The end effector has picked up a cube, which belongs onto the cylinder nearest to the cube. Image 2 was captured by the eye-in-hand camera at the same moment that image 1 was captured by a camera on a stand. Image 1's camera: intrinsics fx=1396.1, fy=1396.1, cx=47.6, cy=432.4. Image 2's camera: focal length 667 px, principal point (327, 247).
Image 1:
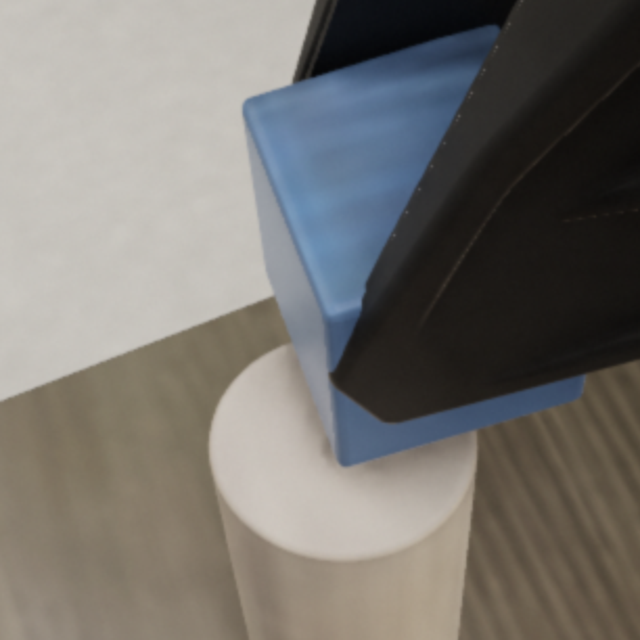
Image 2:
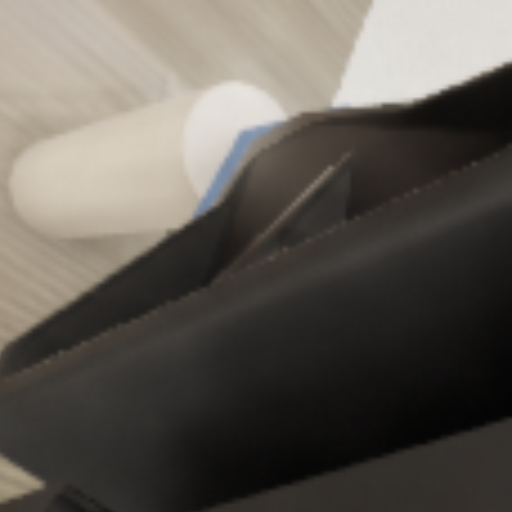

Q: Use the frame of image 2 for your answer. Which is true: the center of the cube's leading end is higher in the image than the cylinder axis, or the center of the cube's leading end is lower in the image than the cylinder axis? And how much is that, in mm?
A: 15.2 mm lower
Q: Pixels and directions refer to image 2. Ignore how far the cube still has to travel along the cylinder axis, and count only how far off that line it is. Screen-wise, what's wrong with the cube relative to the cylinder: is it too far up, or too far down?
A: It's too far down on the screen.
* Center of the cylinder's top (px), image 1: (339, 439)
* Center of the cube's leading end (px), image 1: (415, 330)
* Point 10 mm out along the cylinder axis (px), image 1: (336, 392)
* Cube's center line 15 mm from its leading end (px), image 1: (414, 249)
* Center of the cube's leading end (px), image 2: (261, 225)
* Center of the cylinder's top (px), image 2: (247, 152)
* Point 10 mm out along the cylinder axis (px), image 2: (279, 146)
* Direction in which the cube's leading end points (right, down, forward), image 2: [-0.72, 0.03, 0.69]
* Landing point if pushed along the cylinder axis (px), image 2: (252, 226)
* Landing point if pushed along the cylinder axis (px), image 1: (414, 342)
